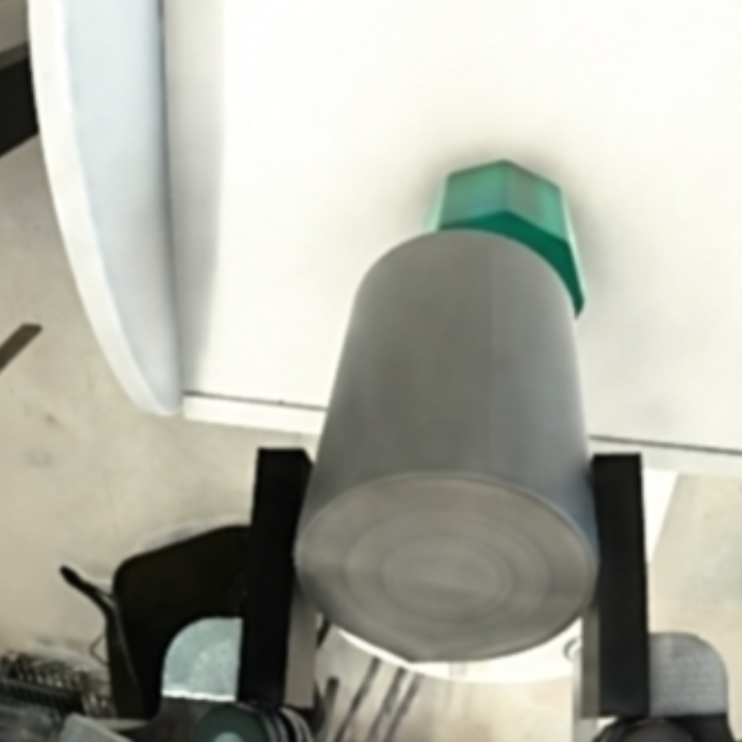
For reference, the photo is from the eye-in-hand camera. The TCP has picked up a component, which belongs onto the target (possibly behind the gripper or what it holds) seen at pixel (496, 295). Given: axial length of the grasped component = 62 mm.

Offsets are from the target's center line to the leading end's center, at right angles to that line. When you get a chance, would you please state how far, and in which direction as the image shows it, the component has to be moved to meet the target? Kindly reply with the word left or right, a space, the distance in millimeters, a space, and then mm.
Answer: right 6.7 mm

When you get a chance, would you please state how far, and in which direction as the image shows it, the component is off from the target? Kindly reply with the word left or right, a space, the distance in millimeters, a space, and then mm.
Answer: left 6.7 mm

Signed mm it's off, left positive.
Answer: 6.7 mm

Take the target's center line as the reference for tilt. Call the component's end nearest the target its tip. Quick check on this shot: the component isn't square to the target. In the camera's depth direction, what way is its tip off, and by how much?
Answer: Toward the camera, 8°

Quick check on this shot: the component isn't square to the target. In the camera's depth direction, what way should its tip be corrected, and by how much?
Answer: Away from the camera, 8°

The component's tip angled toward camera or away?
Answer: toward

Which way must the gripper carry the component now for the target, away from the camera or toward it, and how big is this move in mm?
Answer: Away from the camera, 8.2 mm.
